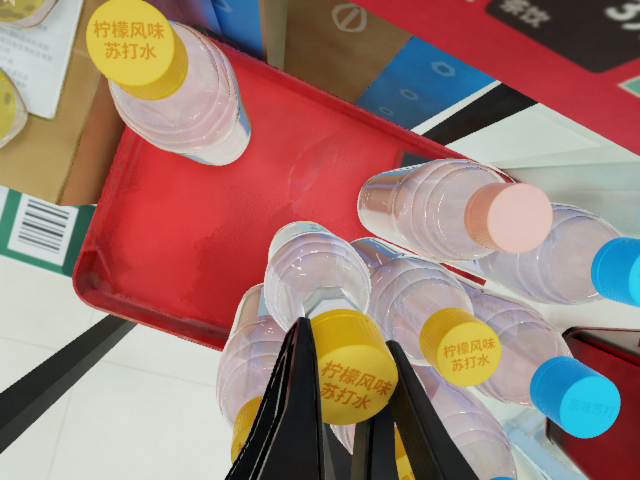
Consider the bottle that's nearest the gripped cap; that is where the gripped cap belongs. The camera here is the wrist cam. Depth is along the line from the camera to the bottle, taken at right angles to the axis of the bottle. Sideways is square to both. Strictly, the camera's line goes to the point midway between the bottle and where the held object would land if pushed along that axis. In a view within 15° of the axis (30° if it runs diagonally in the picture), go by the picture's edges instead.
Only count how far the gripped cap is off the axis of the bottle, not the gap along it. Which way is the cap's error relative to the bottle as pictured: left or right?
Left
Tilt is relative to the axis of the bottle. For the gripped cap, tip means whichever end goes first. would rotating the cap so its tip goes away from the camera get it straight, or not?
yes
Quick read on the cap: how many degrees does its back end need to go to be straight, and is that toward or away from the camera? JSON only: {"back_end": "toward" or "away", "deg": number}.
{"back_end": "toward", "deg": 14}
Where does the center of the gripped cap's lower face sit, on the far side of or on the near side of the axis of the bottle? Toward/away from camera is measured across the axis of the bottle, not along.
Near side
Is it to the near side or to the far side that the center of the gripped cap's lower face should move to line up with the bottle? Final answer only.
Far side
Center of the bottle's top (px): [334, 324]
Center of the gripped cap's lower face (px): [337, 348]
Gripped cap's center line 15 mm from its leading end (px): [348, 379]
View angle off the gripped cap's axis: 39 degrees
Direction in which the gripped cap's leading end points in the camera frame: [-0.18, -0.35, 0.92]
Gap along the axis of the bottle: 28.0 mm
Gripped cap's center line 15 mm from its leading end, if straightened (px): [345, 369]
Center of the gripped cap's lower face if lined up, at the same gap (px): [346, 352]
